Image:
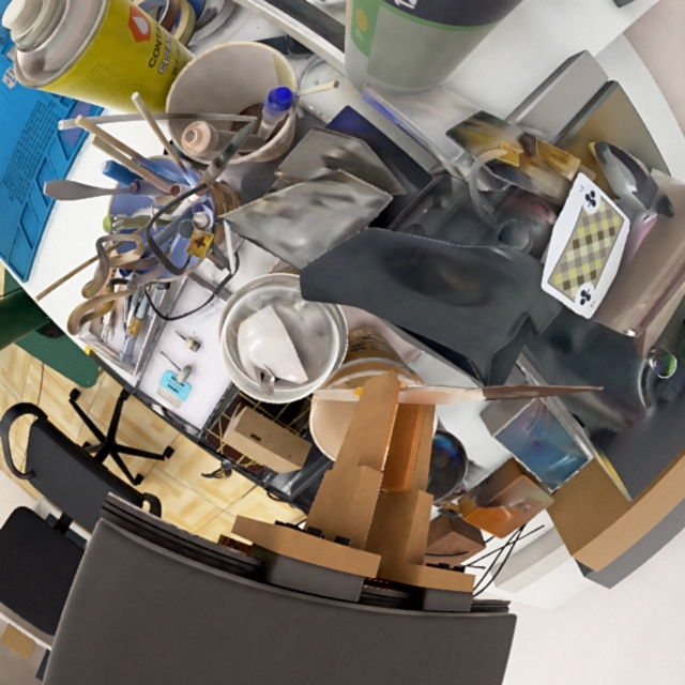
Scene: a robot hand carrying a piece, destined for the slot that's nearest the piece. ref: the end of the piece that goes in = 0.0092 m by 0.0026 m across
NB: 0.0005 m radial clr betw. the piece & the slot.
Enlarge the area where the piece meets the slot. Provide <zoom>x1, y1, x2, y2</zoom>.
<zoom>220, 330, 350, 460</zoom>
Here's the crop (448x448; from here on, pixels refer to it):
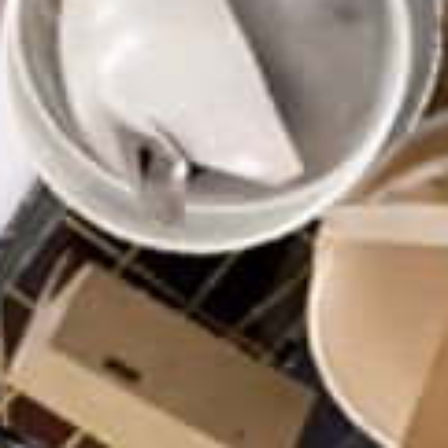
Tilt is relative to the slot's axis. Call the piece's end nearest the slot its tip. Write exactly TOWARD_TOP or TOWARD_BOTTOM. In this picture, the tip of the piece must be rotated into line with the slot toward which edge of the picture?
TOWARD_BOTTOM
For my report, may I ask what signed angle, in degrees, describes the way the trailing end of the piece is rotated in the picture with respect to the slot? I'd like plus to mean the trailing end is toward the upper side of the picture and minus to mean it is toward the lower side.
-19°
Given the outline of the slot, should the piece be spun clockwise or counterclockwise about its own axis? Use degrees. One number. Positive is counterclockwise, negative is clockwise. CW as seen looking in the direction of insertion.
-2
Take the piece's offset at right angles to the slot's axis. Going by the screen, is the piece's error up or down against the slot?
The error is up on the screen.
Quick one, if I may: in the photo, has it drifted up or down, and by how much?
Up, 1.5 mm
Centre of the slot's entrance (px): [122, 370]
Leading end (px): [332, 221]
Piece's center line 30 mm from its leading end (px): [413, 222]
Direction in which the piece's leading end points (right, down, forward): [-0.45, 0.13, 0.89]
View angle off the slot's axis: 20°
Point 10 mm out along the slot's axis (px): [134, 362]
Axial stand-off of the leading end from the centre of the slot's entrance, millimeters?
Hard to tell from this far: probably 95 to 127 mm. A closer look would settle it.
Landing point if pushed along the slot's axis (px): [117, 363]
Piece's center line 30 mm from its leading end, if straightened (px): [426, 158]
